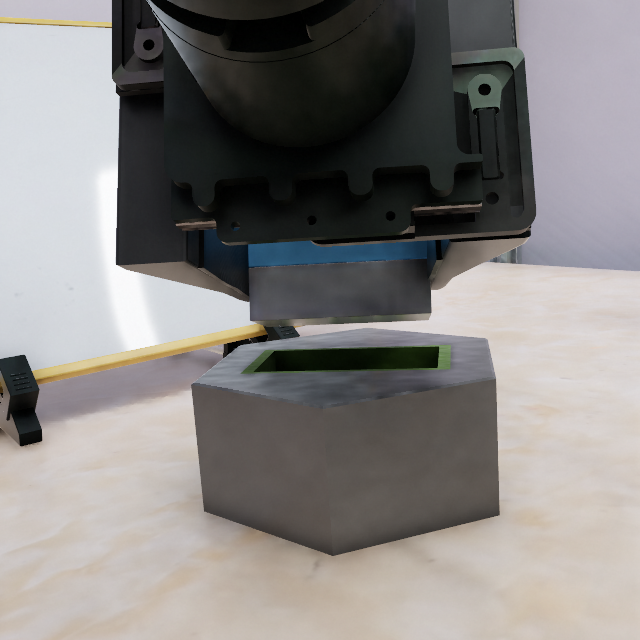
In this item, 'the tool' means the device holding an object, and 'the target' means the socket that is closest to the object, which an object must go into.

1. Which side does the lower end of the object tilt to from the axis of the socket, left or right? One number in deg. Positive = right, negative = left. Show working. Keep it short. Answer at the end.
Lower end at (343, 320)
20 mm back along its center line: (341, 267)
If it were straight, that would be at (339, 266)
The difference has a component of 1.4 px right
At about 2.72 px/mm, that's 1.4 / 2.72 = 0.5 mm
Its back end leans asin(0.5 / 20) = 1° that way, so its lower end points left
Answer: -1

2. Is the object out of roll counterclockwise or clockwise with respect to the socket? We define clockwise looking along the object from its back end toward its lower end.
counterclockwise

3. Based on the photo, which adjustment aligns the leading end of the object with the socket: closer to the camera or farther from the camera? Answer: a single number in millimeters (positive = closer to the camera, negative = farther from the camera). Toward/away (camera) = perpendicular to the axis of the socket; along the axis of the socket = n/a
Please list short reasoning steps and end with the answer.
Lower end at (343, 320), socket at (349, 358)
Gap along the axis ≈ 13.4 mm
Pushed straight in, it lands at (345, 356)
Its miss has a component of 2.9 px farther from the camera
Scale that way ≈ 0.63 px/mm
Offset = 2.9 / 0.63 = 4.6 mm
Answer: +4.6

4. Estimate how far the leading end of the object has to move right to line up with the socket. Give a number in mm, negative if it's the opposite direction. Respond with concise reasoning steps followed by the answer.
Lower end at (343, 320), socket at (349, 358)
Gap along the axis ≈ 13.4 mm
Pushed straight in, it lands at (345, 356)
Its miss has a component of 3.9 px left
Scale that way ≈ 2.71 px/mm
Offset = 3.9 / 2.71 = 1.4 mm
Answer: +1.4

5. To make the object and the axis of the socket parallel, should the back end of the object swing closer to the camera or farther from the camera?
closer

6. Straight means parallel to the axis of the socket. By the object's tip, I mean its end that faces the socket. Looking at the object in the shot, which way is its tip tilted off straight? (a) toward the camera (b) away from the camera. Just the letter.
a

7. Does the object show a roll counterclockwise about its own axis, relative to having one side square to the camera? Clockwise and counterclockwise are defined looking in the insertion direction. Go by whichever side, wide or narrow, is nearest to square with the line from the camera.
no
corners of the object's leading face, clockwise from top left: (249, 321), (432, 313), (429, 320), (266, 327)
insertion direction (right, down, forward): [0.07, 0.98, 0.18]
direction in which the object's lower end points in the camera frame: [0.03, 1.00, -0.08]
